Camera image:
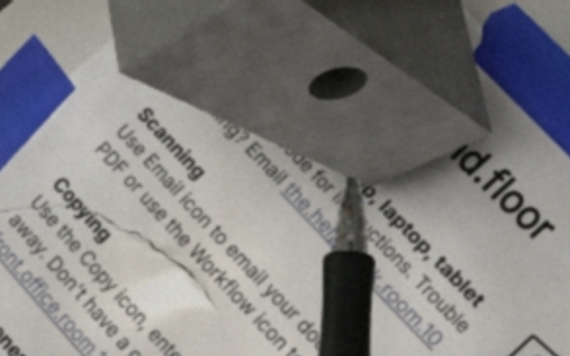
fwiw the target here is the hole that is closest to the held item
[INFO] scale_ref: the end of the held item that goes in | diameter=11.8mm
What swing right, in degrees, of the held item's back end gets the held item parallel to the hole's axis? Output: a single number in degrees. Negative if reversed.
14
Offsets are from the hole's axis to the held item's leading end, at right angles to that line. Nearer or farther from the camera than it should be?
nearer
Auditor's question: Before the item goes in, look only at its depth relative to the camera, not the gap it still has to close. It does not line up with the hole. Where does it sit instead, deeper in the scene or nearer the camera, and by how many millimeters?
Nearer the camera, 8.6 mm
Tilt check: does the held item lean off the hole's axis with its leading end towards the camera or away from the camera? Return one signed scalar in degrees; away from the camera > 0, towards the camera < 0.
-3
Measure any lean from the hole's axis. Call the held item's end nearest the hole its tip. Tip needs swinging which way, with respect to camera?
Away from the camera.
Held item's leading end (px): (353, 178)
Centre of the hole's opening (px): (337, 84)
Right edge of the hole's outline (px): (367, 77)
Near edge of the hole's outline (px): (334, 68)
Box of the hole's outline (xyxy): [308, 67, 367, 100]
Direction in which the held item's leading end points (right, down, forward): [0.05, -0.99, 0.12]
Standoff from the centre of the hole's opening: 28.0 mm
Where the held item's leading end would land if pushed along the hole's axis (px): (330, 66)
